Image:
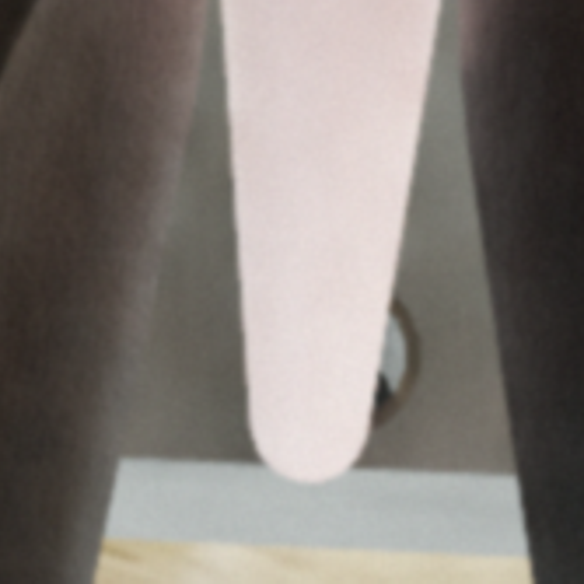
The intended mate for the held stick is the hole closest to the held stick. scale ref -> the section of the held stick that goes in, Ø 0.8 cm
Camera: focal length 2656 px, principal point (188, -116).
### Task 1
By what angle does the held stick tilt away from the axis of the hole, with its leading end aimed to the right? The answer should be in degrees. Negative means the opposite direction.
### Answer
0
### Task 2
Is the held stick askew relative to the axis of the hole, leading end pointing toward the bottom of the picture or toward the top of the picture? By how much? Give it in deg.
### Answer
0°
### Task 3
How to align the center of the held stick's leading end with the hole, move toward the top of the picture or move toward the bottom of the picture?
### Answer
Up
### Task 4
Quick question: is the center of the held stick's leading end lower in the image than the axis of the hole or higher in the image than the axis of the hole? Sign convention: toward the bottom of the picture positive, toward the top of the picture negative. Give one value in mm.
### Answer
6.8
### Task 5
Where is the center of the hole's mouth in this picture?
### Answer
(337, 353)
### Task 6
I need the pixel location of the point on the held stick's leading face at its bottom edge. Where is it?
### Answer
(310, 486)
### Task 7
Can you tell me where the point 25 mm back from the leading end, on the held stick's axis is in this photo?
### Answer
(313, 345)
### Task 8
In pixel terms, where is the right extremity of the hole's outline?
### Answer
(406, 353)
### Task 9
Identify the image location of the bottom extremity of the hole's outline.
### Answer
(339, 421)
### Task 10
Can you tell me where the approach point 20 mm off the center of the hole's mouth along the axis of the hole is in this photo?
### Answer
(342, 284)
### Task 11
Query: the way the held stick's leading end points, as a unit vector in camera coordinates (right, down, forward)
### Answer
[0.03, 0.39, 0.92]
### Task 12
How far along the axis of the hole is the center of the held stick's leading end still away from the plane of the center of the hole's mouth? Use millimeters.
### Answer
Can't tell exactly when looking along the axis: about 0 to 18 mm. A side view would settle it.
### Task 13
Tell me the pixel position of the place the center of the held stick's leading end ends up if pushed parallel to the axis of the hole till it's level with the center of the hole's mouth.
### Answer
(308, 448)
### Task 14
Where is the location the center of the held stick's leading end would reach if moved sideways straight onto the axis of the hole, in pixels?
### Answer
(339, 330)
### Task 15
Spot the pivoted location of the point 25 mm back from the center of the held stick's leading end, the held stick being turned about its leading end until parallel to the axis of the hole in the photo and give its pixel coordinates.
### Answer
(311, 344)
